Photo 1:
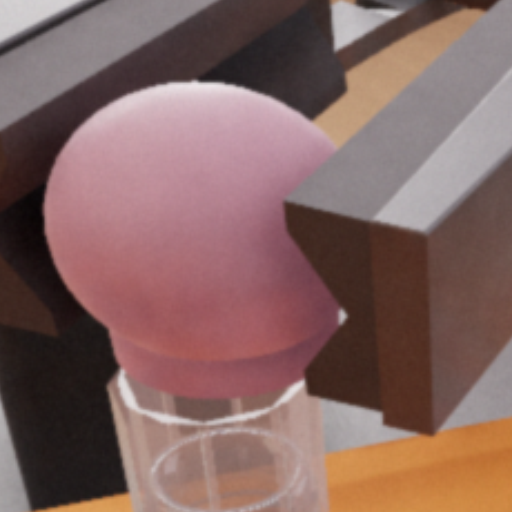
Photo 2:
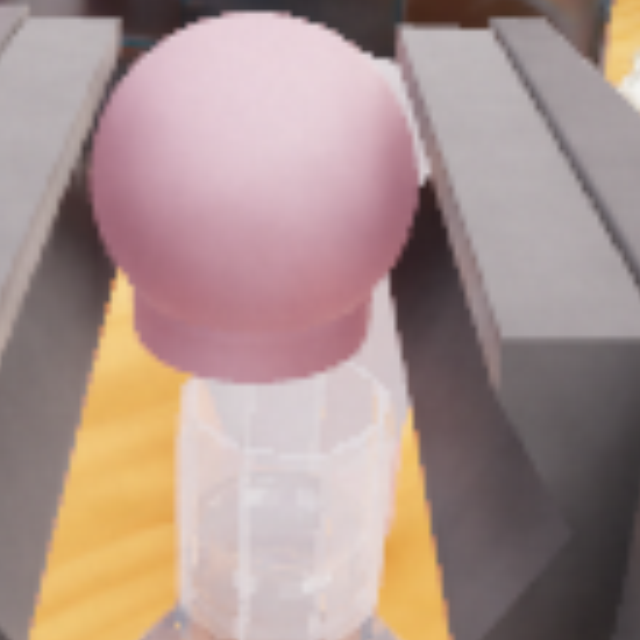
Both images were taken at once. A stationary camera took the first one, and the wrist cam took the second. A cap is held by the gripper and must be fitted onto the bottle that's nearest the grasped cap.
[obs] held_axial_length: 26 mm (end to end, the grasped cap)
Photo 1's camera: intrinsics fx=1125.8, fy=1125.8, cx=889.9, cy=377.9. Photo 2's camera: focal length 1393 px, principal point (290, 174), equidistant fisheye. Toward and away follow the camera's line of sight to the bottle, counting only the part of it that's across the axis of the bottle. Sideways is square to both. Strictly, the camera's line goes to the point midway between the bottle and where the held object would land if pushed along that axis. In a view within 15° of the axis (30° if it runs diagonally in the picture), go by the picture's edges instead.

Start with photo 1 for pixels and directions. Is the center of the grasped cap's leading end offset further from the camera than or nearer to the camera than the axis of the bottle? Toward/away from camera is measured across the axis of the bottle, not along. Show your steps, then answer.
Photo 1: leading end at (231, 339), bottle at (215, 374)
Photo 2: leading end at (251, 323), bottle at (286, 398)
Let g be the gap along the axis, d the offset away from photo 1's camera, and s the offset to the right in photo 1
s ≈ 1.8 mm
In photo 1 it looks 3.2 mm out along the axis: 0.81 g + 0.58 d = 3.2
In photo 2 it looks 5.9 mm out along the axis: 0.83 g - 0.46 d - 0.32 s = 5.9
Solving: g = 6.1 mm, d = -3.0 mm
=> Nearer

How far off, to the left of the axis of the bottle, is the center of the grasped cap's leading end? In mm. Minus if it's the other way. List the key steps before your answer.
Leading end at (231, 339), bottle at (215, 374)
Gap along the axis ≈ 6.2 mm
Pushed straight on, it lands at (237, 390)
Its miss has a component of 20.1 px to the right
Scale that way ≈ 11.38 px/mm
Offset = 20.1 / 11.38 = 1.8 mm
=> -1.8
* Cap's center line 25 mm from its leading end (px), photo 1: (201, 103)
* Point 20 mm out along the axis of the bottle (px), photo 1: (191, 199)
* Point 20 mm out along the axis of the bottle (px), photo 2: (297, 179)
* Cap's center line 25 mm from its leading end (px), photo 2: (258, 29)
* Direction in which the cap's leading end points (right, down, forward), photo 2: [-0.03, 0.92, 0.40]
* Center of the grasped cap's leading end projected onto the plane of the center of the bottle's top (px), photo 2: (248, 386)
